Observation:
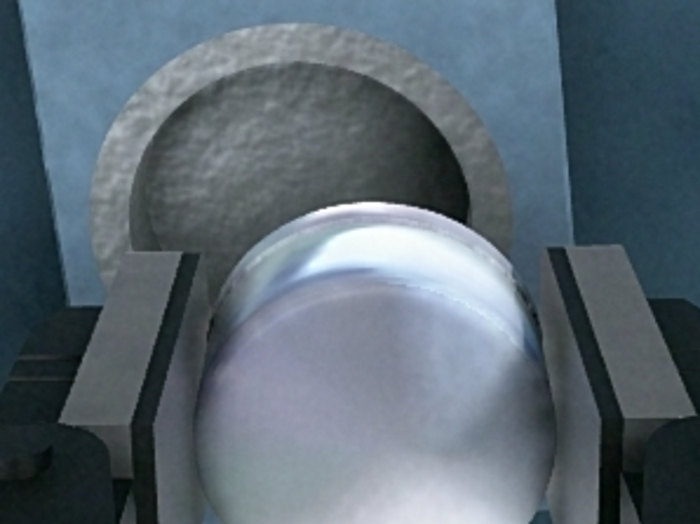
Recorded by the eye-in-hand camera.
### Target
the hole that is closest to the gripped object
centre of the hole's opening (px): [300, 225]
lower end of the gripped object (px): [375, 348]
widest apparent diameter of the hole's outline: 344 px
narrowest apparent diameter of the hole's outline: 316 px
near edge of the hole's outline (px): [321, 59]
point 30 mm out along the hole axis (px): [276, 338]
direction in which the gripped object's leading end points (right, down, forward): [0.02, -0.31, 0.95]
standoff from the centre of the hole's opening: 22 mm
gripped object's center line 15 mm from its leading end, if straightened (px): [370, 419]
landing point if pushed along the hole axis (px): [380, 263]
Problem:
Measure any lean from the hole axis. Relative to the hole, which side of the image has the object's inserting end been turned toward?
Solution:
Left
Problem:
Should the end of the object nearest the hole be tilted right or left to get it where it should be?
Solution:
right
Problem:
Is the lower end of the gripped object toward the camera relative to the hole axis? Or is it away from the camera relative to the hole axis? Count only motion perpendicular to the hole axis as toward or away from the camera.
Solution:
away
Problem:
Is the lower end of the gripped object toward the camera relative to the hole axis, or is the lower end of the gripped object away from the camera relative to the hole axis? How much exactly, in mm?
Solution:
away, 3 mm
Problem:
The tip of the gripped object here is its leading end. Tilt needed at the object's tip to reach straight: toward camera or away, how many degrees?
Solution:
Away, 2°
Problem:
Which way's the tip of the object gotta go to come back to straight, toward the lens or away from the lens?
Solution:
Away
